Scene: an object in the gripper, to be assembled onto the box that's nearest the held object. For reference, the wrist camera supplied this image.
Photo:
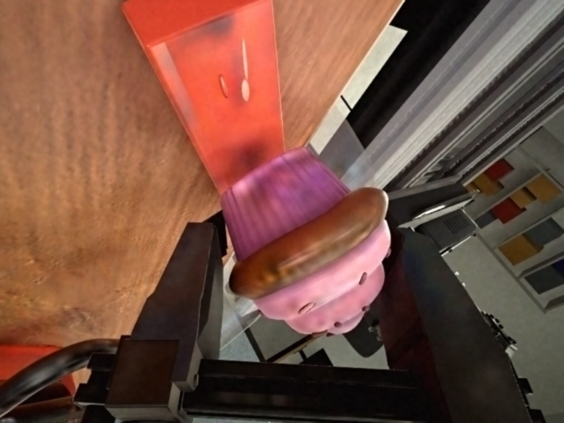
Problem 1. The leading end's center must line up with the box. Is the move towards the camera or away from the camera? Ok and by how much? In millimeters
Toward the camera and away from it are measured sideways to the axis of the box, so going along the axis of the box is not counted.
away, 2.5 mm
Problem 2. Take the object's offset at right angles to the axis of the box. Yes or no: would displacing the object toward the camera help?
No
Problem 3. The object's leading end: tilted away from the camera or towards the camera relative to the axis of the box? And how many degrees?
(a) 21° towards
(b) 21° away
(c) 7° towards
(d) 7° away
a
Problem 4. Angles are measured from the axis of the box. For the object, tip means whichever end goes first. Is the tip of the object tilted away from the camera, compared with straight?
No
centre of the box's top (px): (247, 151)
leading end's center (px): (261, 172)
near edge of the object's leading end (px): (257, 165)
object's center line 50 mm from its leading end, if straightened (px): (357, 323)
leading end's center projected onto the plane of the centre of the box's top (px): (245, 147)
